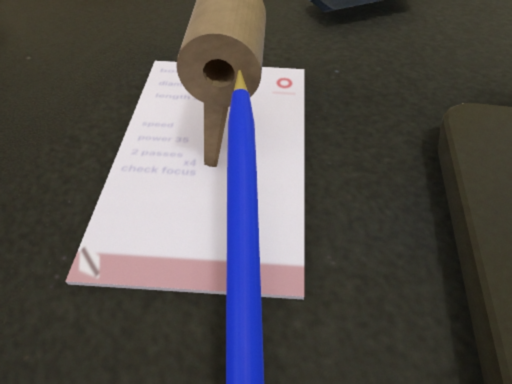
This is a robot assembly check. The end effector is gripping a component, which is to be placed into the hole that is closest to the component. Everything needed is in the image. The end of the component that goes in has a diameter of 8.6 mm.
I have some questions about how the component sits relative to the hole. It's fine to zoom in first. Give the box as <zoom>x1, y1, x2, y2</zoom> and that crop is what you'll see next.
<zoom>190, 50, 310, 170</zoom>
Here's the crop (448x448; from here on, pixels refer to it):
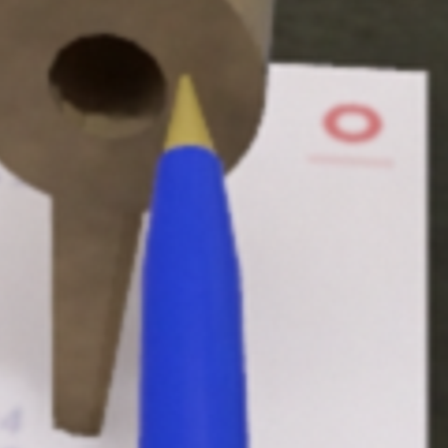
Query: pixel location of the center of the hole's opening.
(107, 87)
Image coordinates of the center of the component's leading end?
(185, 79)
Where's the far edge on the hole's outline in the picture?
(100, 137)
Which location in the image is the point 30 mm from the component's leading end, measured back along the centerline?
(189, 355)
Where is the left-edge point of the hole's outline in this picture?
(47, 74)
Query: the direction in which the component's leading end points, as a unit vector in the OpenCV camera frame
[-0.03, -0.90, 0.44]
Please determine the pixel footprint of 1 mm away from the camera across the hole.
9.3
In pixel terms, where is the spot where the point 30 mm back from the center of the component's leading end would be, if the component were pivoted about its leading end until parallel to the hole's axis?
(153, 299)
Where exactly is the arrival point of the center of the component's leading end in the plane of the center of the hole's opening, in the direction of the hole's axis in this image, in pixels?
(185, 76)
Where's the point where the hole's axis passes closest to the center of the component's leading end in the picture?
(107, 90)
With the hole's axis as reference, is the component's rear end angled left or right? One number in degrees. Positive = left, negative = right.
-7
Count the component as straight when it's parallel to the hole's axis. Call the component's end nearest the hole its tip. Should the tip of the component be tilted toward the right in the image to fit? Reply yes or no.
yes
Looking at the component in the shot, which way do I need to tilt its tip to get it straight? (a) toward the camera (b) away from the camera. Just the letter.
b
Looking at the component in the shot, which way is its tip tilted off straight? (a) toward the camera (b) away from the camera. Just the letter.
a
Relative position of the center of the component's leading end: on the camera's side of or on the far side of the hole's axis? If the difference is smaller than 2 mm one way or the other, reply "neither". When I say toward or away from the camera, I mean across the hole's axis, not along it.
Camera's side
